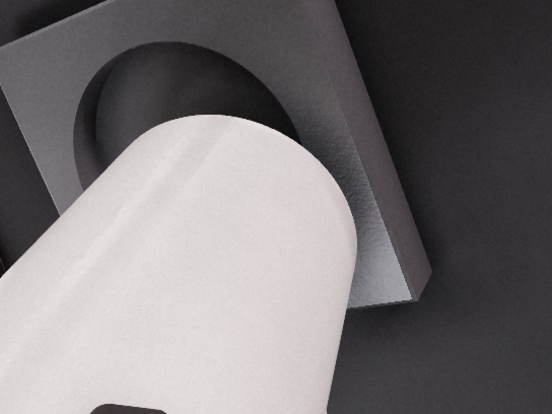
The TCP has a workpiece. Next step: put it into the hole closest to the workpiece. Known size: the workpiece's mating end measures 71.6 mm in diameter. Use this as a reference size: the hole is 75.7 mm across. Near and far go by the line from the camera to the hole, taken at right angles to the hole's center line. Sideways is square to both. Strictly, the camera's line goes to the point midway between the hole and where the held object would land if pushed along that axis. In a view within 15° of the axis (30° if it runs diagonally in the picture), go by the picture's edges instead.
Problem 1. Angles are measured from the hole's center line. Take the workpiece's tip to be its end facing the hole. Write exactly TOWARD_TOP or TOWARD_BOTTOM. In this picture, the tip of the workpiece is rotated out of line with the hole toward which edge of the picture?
TOWARD_TOP
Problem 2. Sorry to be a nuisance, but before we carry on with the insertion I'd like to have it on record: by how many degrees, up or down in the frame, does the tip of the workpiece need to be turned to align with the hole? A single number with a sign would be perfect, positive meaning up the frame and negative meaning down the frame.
-11°
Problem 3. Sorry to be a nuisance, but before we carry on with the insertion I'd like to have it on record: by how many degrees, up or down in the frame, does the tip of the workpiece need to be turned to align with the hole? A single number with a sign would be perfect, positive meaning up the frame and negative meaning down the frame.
-11°
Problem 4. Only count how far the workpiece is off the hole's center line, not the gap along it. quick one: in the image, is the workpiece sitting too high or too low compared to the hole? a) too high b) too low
b
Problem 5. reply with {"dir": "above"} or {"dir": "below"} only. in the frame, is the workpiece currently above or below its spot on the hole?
{"dir": "below"}
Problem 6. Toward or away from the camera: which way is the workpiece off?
Toward the camera
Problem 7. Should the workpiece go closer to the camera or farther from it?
Farther
